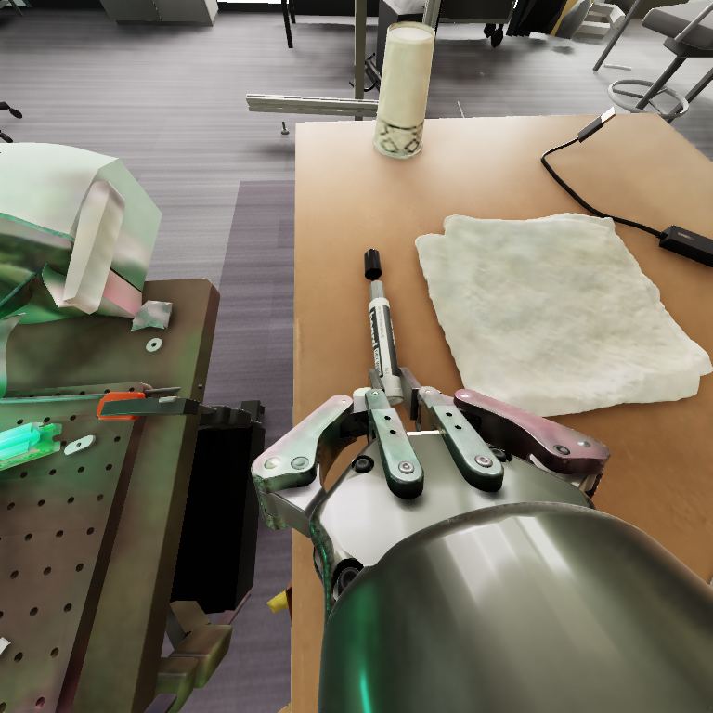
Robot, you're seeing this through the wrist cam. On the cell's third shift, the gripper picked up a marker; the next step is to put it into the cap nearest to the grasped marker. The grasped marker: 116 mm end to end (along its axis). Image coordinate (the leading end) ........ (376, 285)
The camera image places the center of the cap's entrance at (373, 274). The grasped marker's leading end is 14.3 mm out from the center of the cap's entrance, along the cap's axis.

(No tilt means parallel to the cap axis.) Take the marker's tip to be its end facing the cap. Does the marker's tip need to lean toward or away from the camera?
It needs to lean toward the camera.
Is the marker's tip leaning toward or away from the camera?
It's leaning away from the camera.
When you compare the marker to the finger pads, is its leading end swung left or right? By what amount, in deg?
1° right
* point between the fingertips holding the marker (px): (387, 379)
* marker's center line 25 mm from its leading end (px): (378, 305)
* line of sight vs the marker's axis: 43°
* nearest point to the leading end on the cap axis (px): (374, 285)
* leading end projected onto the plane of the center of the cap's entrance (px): (375, 273)
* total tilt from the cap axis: 8°
